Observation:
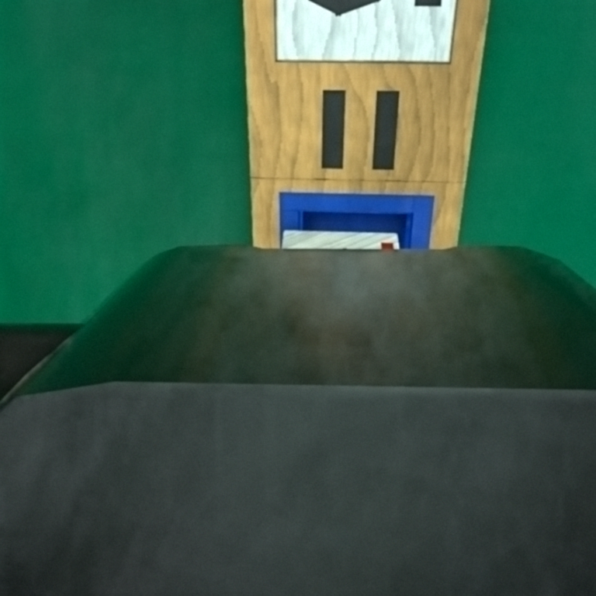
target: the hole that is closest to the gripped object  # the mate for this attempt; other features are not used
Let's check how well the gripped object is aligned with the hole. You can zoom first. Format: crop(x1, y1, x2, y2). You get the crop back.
crop(220, 120, 470, 370)
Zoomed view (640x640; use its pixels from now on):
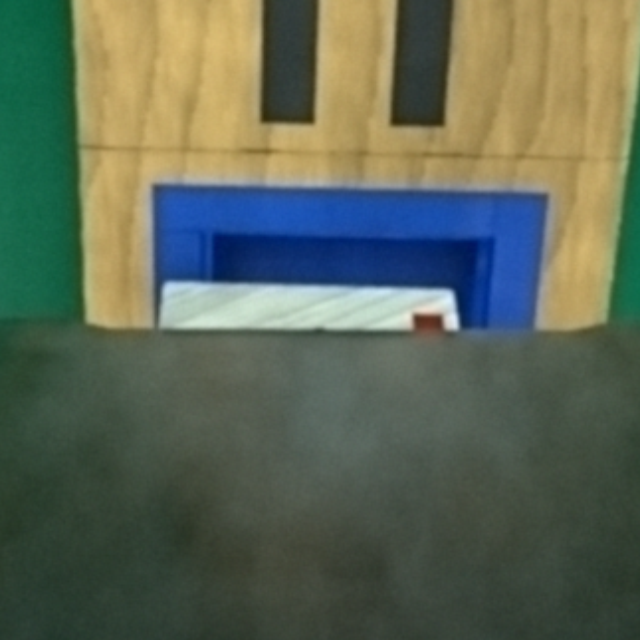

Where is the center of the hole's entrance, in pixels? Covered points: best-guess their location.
(341, 363)

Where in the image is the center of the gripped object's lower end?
(302, 402)

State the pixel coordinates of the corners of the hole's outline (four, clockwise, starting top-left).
(203, 233), (491, 239), (469, 483), (204, 475)

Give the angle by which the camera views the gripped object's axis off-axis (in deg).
35 deg

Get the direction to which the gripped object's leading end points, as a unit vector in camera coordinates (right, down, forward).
[0.05, -0.60, 0.80]

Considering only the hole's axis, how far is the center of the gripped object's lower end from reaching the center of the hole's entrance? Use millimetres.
15.5 mm

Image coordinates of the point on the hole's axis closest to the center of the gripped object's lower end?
(342, 430)

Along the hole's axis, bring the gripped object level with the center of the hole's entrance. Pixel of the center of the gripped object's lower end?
(304, 336)

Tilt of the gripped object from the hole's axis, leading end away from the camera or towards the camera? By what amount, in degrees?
towards, 5 deg

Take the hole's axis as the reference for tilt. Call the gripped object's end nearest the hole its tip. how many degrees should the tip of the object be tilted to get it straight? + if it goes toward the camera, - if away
-5°

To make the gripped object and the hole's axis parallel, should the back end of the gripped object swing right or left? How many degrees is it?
left, 1 deg

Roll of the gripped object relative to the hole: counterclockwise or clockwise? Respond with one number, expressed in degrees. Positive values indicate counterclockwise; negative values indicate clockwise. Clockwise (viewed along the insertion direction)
-1

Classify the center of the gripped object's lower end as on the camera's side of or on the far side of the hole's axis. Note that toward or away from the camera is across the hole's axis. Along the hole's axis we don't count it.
camera's side

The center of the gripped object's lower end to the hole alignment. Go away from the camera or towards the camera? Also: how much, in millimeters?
away, 3.5 mm
